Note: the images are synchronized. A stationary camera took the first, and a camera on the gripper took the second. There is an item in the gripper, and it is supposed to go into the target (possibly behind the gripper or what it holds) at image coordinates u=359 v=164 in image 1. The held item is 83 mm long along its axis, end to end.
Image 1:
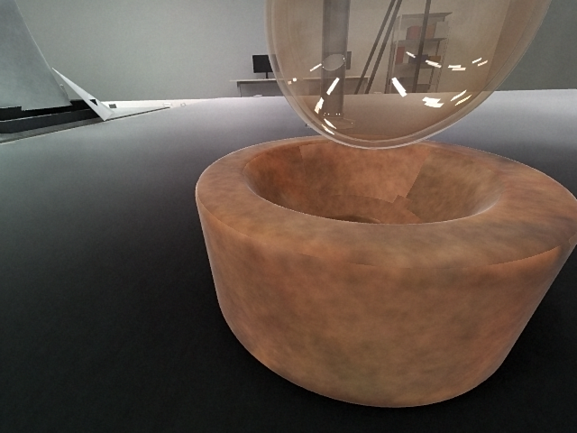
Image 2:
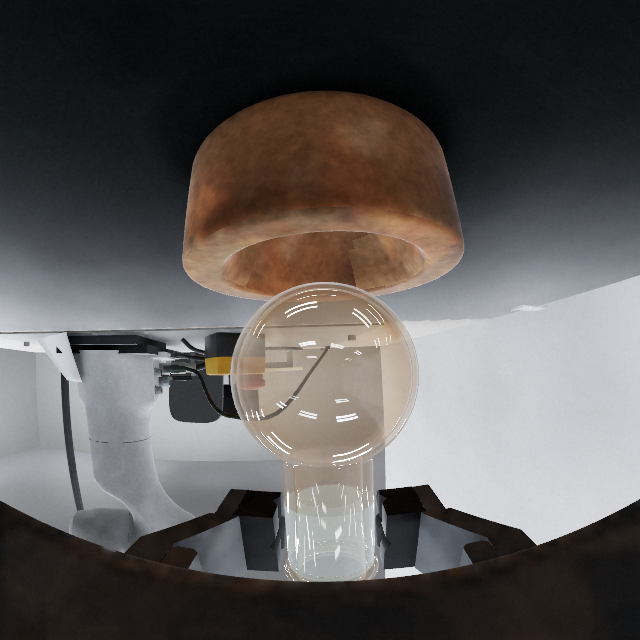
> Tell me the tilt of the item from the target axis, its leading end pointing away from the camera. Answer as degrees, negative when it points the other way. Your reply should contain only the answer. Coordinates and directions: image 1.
-1
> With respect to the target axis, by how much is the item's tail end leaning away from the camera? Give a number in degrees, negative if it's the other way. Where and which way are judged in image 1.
1
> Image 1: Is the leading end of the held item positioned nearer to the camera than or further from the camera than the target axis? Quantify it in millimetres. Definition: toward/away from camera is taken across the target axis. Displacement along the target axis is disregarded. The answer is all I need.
further, 1.8 mm
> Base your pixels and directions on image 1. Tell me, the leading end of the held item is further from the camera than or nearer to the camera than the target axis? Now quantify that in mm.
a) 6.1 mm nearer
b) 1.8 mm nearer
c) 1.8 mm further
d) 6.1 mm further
c
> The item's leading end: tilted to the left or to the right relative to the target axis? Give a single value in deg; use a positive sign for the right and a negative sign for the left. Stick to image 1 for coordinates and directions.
-1
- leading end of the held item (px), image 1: (369, 146)
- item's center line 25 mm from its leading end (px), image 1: (386, 18)
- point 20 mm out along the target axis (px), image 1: (369, 70)
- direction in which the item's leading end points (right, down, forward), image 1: [0.01, 0.89, 0.46]
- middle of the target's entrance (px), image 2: (324, 274)
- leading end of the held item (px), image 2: (321, 285)
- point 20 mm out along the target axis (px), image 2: (328, 345)
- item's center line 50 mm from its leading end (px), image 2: (327, 471)
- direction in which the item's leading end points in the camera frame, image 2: [-0.03, -0.99, 0.17]
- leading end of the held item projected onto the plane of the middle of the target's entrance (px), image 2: (320, 272)
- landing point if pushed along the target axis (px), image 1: (367, 162)
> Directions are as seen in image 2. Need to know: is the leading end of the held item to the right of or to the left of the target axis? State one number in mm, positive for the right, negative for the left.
-1.0
